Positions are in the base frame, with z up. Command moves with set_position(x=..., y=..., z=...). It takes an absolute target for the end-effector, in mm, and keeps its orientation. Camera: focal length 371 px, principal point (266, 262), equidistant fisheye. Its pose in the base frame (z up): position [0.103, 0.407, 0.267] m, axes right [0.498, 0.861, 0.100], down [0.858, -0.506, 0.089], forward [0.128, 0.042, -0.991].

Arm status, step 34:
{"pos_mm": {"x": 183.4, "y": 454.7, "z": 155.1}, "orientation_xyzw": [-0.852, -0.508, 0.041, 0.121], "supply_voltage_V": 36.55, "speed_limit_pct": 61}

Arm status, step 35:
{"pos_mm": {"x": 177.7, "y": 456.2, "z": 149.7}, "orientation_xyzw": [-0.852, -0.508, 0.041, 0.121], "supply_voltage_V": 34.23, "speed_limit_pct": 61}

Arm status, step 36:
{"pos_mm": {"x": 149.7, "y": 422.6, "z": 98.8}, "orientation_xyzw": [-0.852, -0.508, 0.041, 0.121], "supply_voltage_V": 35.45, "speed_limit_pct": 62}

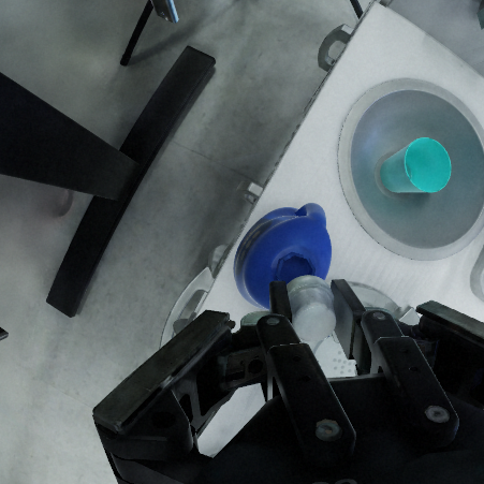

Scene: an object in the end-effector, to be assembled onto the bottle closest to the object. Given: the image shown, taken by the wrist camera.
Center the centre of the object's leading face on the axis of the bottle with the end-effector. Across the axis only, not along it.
set_position(x=138.1, y=425.1, z=98.8)
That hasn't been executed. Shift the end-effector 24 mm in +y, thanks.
set_position(x=149.7, y=446.6, z=98.8)
